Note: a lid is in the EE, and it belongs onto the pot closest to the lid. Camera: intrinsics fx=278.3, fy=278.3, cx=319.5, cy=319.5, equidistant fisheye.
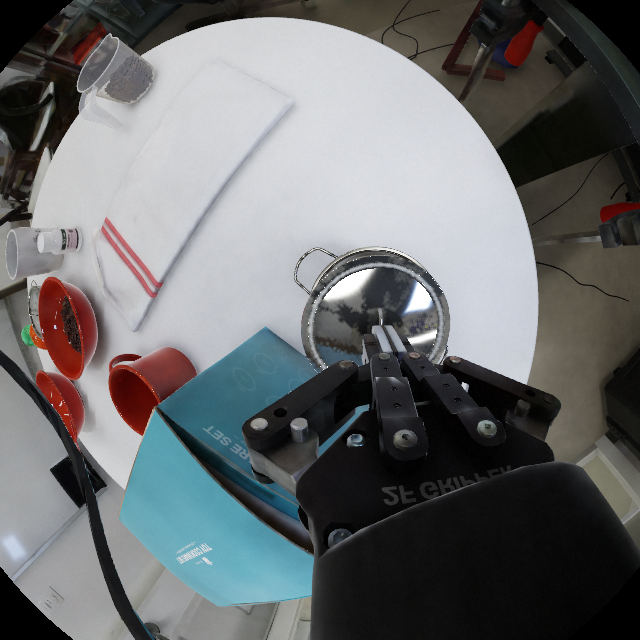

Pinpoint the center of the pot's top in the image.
[375, 316]

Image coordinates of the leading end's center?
[377, 330]

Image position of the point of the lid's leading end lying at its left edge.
[311, 330]

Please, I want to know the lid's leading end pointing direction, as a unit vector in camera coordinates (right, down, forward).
[0.06, -0.33, 0.94]

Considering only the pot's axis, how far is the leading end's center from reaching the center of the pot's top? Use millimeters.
Unclear when looking along the axis: roughly 9 to 30 mm. A side view would help.

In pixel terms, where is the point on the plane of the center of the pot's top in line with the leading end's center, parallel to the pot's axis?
[377, 325]

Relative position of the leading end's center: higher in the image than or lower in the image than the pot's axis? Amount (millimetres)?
6.6 mm lower

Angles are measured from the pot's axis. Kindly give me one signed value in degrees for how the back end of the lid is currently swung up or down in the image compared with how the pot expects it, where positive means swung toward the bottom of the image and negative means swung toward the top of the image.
+5°

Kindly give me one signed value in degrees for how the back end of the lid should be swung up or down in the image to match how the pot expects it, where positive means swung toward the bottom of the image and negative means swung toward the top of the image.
-5°

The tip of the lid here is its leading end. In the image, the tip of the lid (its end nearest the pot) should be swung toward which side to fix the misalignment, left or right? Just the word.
right

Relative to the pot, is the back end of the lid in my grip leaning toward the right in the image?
Yes
